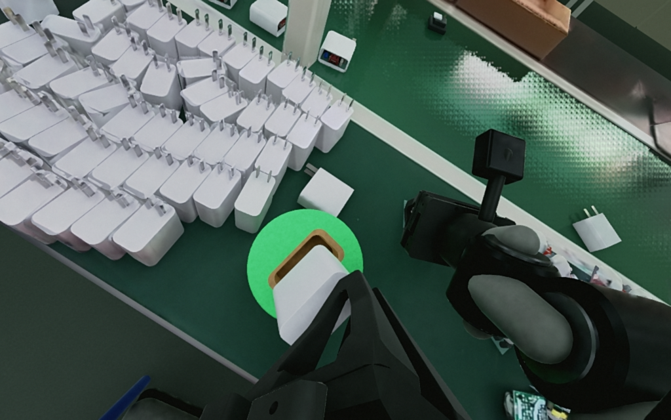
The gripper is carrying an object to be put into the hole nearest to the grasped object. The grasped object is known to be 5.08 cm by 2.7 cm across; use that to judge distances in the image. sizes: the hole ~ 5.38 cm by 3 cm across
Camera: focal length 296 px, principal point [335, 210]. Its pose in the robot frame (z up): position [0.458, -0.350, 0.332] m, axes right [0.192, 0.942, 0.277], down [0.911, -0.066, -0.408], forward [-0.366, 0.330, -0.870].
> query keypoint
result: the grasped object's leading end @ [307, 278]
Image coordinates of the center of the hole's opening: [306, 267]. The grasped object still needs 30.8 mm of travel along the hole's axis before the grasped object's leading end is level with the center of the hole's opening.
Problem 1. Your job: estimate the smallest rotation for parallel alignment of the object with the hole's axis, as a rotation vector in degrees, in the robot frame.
[5, -13, -4]

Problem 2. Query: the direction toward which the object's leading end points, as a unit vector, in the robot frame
[-0.56, 0.07, -0.82]

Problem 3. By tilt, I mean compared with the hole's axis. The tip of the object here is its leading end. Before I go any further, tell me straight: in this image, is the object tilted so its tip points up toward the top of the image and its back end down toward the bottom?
Yes

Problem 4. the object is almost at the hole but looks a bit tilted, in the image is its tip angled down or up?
its tip is angled up.

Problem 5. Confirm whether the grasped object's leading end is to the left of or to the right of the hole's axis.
left

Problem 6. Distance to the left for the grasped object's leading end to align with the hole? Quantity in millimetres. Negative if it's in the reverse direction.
-1.8

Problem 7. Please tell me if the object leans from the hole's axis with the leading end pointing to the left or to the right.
left

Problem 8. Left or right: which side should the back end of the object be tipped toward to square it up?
Left

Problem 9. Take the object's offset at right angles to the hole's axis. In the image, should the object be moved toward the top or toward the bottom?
Top

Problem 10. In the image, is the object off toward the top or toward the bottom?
Bottom

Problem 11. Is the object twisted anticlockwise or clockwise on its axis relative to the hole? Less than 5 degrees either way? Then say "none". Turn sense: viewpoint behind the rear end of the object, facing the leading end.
none

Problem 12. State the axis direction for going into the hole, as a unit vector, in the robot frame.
[-0.36, 0.18, -0.92]

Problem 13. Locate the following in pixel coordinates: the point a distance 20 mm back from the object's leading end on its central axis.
[312, 289]

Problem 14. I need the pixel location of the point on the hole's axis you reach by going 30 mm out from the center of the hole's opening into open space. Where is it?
[309, 273]

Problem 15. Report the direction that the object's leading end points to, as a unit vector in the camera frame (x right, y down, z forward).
[-0.27, -0.18, 0.94]

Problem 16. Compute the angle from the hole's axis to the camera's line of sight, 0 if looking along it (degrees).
9.7

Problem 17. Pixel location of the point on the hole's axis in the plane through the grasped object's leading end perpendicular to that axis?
[309, 273]

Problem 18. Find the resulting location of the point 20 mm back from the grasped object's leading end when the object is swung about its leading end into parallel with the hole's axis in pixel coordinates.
[309, 283]

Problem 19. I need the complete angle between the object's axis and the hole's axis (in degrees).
14.2
